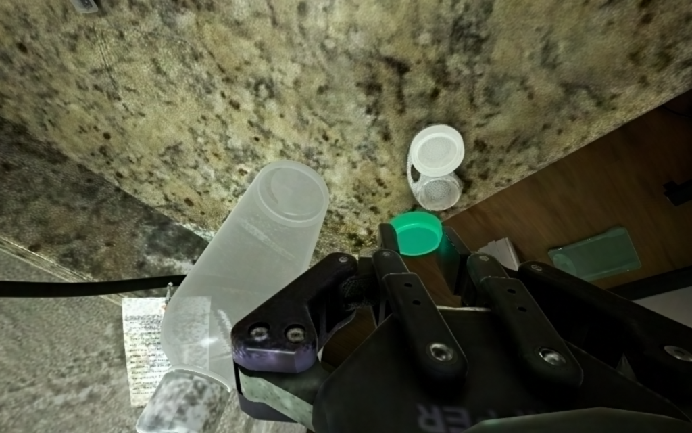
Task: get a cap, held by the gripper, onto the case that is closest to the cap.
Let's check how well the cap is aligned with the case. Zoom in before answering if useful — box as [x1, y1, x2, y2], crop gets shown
[280, 110, 460, 290]
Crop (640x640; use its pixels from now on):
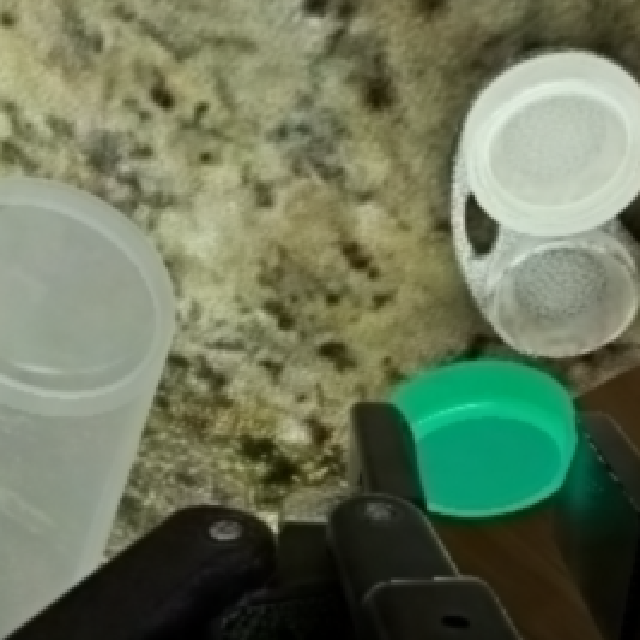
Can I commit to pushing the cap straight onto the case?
Not yet. Tilt the cap's tail end 3° to the left and 8° nearer to the camera, pivoting on its leading end. Shift the cap 16.8 mm to the right and 6.1 mm further from the camera. Then push it straight on.
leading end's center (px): (475, 423)
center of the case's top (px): (562, 303)
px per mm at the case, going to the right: 5.5
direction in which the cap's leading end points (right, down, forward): [0.05, -0.75, 0.66]
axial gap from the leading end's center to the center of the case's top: 37.1 mm
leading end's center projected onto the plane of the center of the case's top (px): (468, 288)
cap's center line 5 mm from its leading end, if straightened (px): (476, 445)
